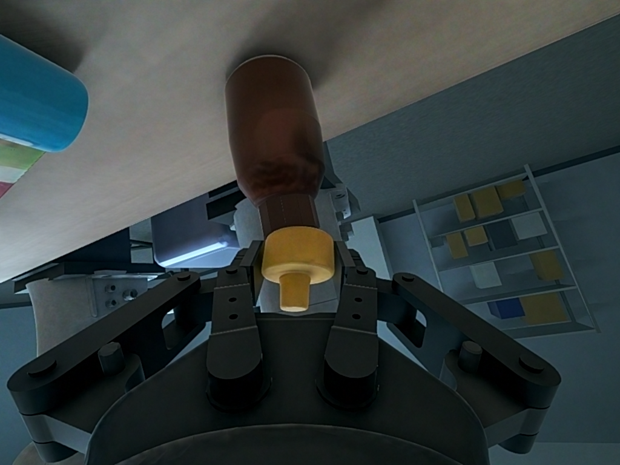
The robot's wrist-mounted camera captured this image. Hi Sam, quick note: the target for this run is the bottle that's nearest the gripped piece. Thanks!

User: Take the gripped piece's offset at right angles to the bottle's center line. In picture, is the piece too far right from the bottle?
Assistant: Yes
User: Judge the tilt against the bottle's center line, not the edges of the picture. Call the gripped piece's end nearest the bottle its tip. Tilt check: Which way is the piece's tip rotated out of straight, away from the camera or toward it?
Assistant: The tip is rotated 14° away from the camera.
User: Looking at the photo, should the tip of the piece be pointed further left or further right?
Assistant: It should be pointed further left.
